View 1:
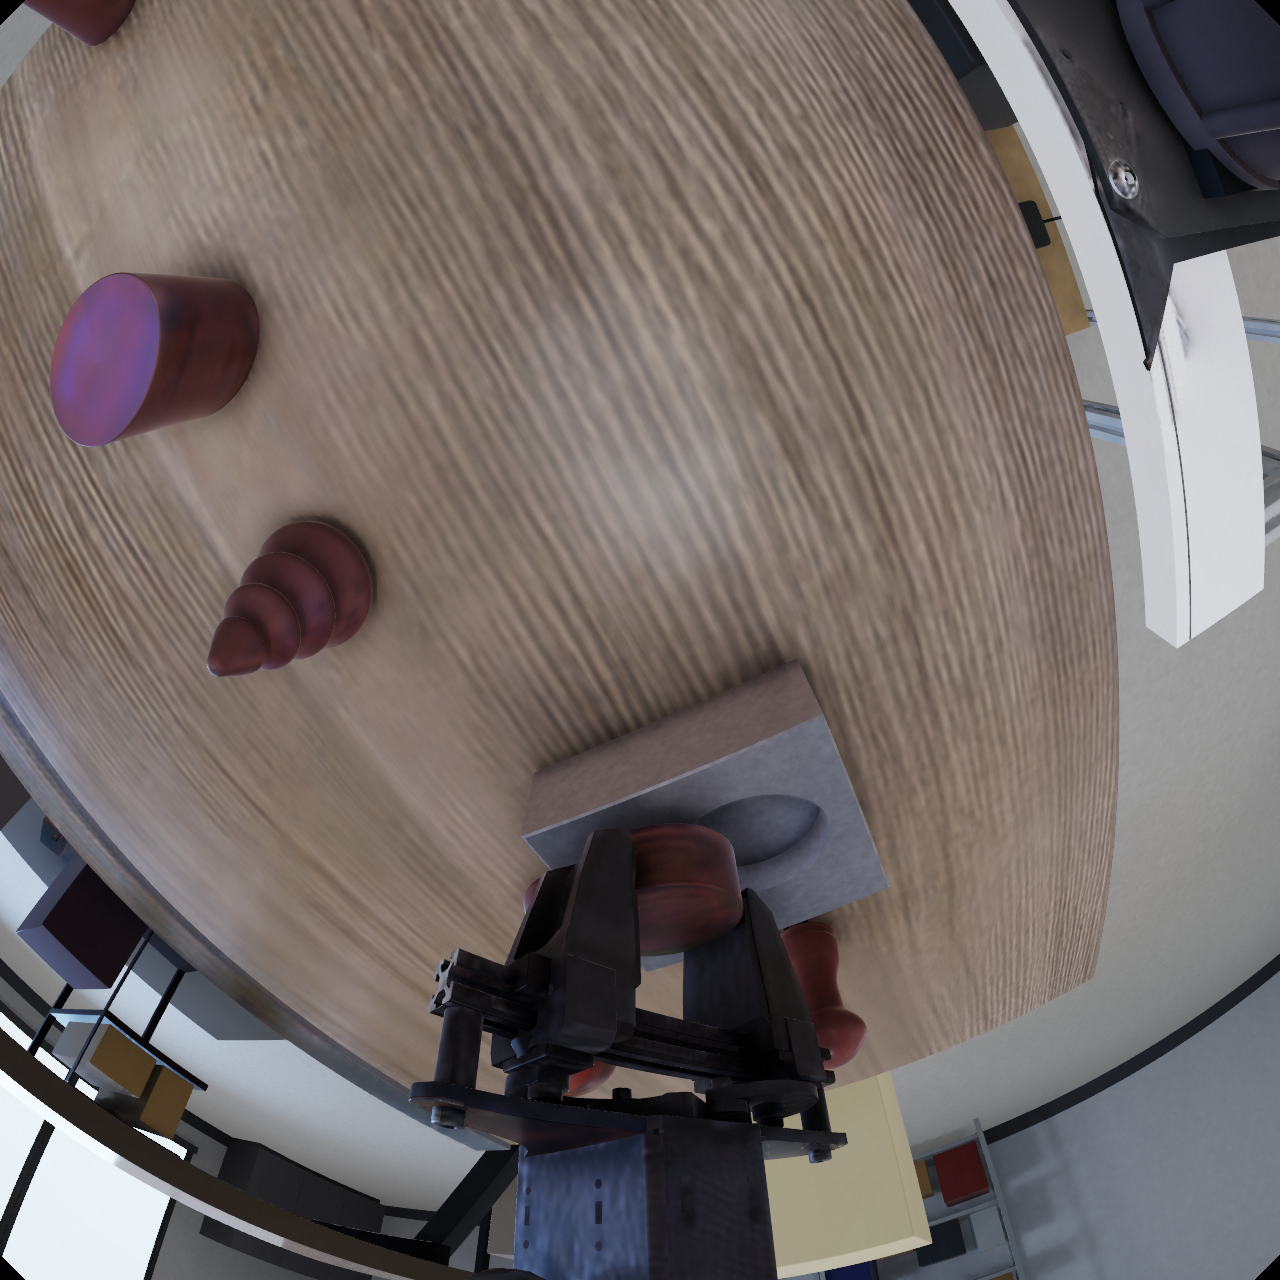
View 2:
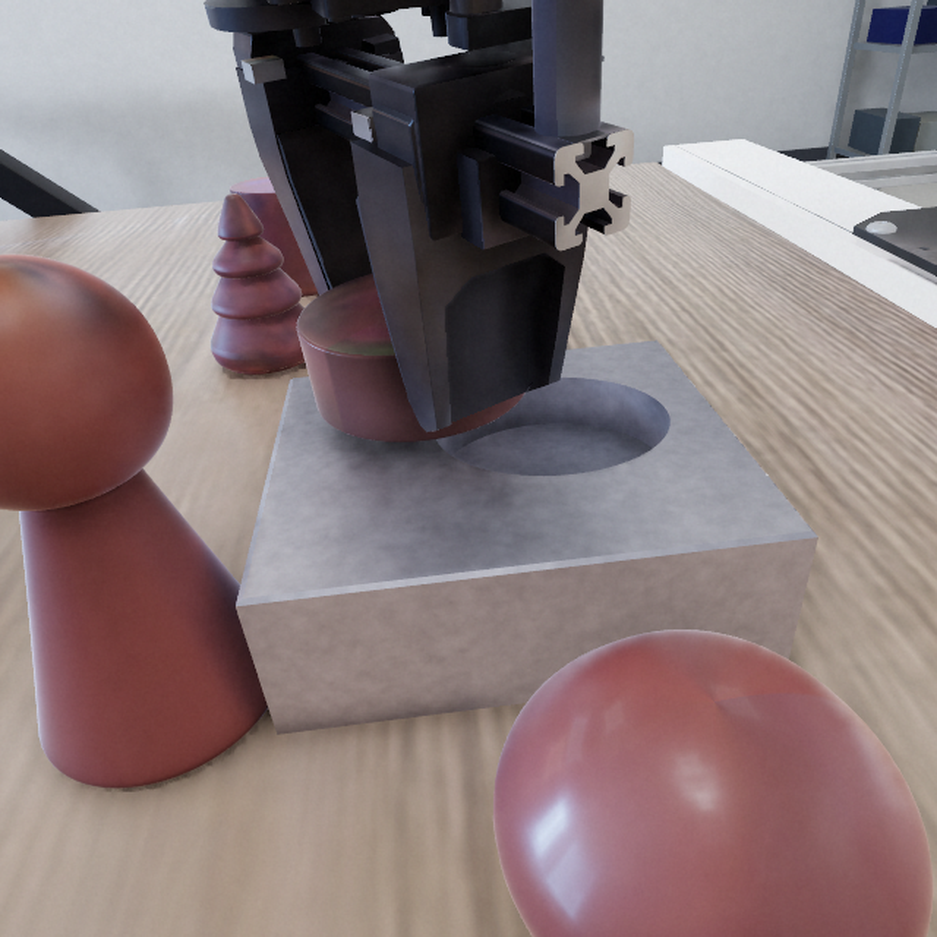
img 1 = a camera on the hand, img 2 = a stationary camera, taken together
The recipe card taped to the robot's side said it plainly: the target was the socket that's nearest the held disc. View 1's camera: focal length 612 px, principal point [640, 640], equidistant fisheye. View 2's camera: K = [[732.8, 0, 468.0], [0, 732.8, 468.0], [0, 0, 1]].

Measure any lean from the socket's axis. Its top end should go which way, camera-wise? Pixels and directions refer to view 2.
Away from the camera.

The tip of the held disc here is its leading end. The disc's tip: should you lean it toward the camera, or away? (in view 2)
toward

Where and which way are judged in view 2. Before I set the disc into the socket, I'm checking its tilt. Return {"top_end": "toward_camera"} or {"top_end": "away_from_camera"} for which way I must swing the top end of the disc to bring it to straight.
{"top_end": "away_from_camera"}

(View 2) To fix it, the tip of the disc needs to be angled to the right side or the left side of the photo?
It needs to be angled to the left side.

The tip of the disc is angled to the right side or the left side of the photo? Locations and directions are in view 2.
It is angled to the right side.

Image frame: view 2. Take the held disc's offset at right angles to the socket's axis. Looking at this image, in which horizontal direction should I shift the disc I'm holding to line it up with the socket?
To the right.

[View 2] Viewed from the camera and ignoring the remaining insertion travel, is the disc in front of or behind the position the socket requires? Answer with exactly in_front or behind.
behind

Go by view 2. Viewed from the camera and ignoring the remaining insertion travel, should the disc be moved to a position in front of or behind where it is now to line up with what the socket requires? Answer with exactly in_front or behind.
in_front

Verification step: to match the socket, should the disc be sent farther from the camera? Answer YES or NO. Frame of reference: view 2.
NO
